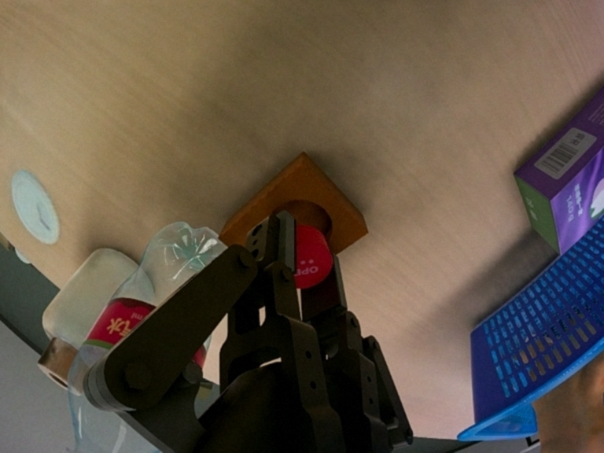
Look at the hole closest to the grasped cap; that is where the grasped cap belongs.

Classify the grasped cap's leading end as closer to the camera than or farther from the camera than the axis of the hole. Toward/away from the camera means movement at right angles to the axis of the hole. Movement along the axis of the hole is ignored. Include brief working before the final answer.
Leading end at x=298, y=249, hole at x=299, y=229
Gap along the axis ≈ 11.3 mm
Pushed straight in, it lands at x=299, y=237
Its miss has a component of 8.1 px farther from the camera
Scale that way ≈ 1.56 px/mm
Offset = 8.1 / 1.56 = 5.2 mm
So: farther
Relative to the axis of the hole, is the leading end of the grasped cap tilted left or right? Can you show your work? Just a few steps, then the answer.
Leading end at x=298, y=249
10 mm back along its center line: x=302, y=261
If it were straight, that would be at x=297, y=262
The difference has a component of 4.6 px right
At about 2.09 px/mm, that's 4.6 / 2.09 = 2.2 mm
Its rear end leans asin(2.2 / 10) = 13° that way, so its leading end points left
So: left
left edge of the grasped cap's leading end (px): x=270, y=250
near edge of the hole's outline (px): x=302, y=199
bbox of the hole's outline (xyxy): [267, 199, 332, 255]
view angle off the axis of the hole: 32°
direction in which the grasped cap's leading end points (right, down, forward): [-0.19, -0.51, 0.84]
